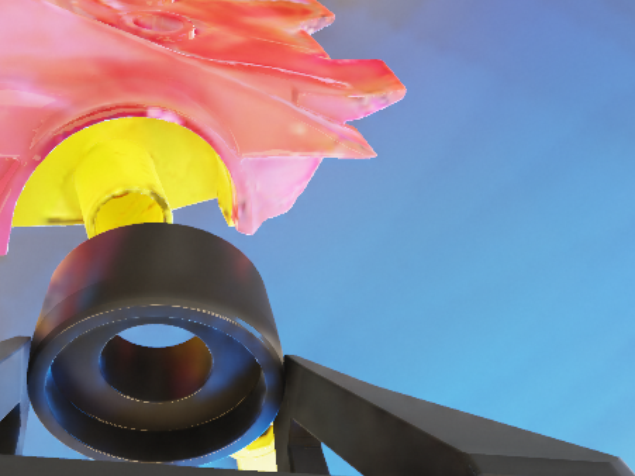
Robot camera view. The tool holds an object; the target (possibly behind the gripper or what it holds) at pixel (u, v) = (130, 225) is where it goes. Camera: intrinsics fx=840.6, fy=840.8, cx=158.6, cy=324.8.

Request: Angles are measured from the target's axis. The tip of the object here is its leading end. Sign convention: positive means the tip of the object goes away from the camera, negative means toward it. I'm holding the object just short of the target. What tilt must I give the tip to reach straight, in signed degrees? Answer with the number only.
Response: 3
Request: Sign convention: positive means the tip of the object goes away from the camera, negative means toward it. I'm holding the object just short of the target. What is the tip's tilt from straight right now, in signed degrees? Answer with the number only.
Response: -3
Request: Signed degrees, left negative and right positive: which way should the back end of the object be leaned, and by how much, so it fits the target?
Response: +13°
